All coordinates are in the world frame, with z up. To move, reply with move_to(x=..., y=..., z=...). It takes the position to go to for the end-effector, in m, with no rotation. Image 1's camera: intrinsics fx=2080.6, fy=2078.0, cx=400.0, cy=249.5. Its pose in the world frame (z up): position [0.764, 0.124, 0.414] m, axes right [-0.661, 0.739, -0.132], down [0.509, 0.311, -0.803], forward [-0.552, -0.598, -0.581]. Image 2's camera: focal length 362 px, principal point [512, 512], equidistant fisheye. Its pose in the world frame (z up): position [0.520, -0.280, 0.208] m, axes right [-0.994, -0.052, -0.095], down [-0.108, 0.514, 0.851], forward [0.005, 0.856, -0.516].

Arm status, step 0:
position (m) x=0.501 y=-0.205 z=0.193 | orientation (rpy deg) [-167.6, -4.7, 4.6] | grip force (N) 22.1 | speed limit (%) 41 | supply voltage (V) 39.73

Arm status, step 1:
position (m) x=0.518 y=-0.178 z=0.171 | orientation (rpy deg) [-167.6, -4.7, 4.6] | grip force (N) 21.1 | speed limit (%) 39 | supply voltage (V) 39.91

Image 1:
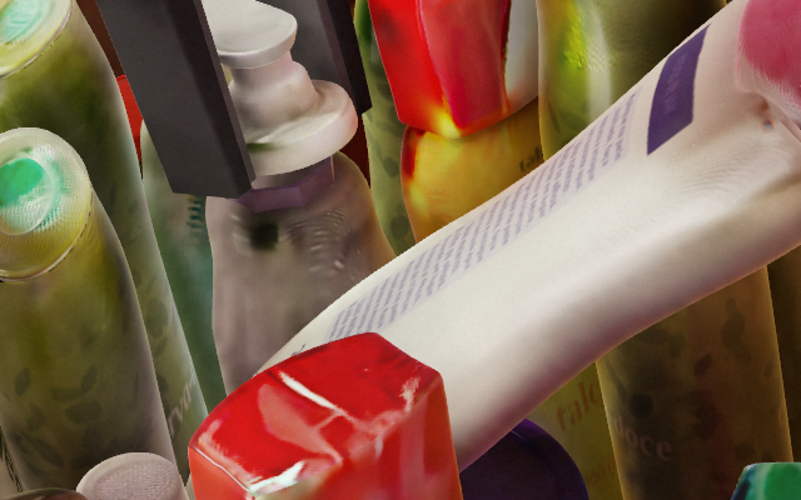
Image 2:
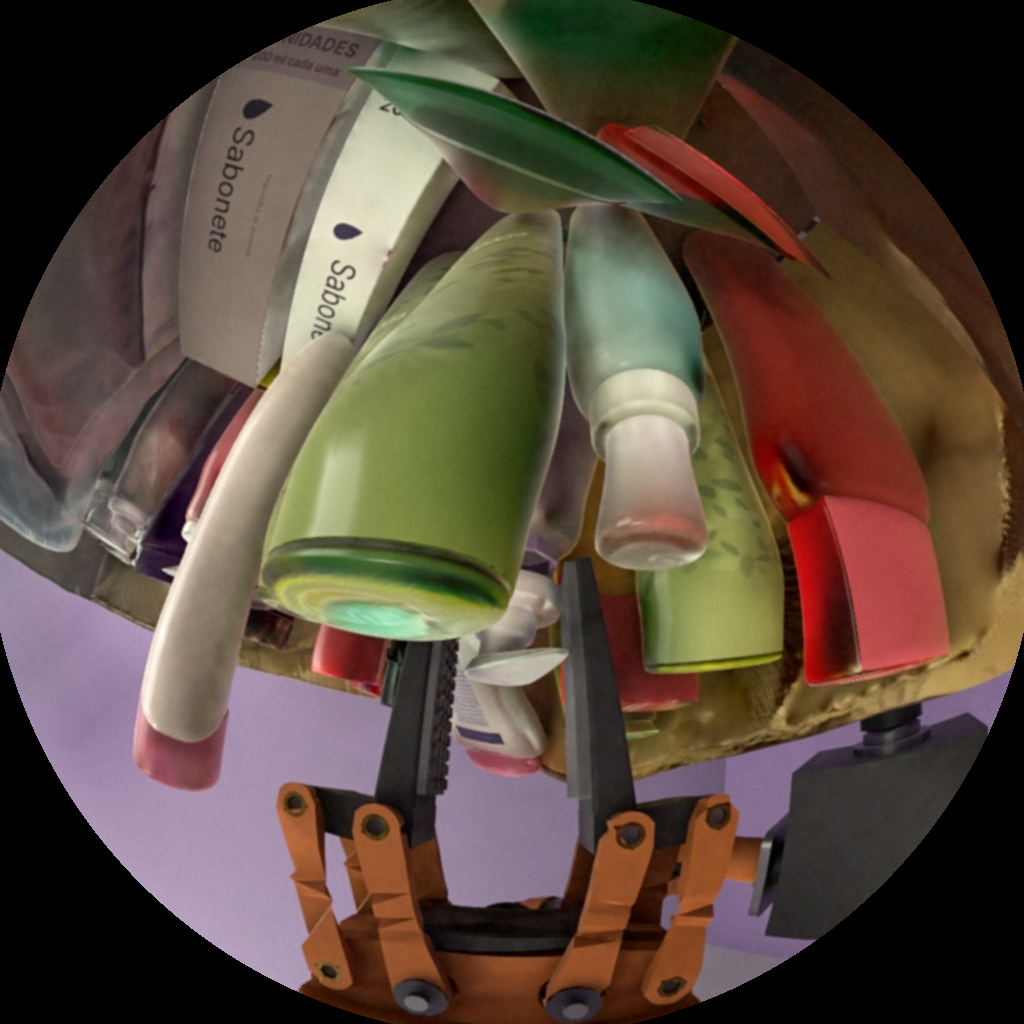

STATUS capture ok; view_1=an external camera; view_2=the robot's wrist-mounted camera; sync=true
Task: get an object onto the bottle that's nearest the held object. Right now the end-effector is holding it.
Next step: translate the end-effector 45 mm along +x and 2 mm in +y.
move_to(x=0.563, y=-0.176, z=0.171)
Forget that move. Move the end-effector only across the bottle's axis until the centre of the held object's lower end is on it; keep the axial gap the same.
move_to(x=0.518, y=-0.184, z=0.171)
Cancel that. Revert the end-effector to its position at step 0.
move_to(x=0.501, y=-0.205, z=0.193)
